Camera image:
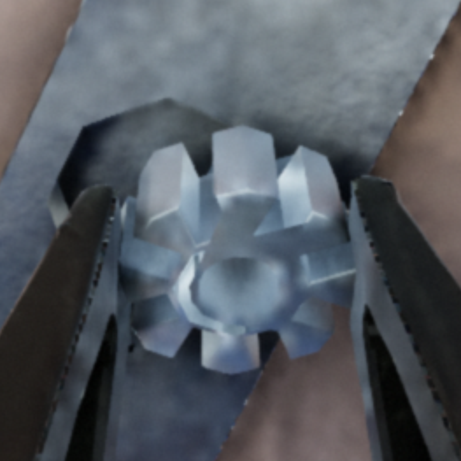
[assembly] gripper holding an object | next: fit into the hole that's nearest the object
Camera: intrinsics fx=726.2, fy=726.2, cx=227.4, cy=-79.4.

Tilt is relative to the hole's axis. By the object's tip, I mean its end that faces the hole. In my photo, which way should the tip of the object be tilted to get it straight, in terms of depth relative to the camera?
Away from the camera
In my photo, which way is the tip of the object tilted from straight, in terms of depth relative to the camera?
Toward the camera
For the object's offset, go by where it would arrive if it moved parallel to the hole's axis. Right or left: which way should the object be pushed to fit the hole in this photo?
It should be pushed to the left.
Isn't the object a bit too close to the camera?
Yes
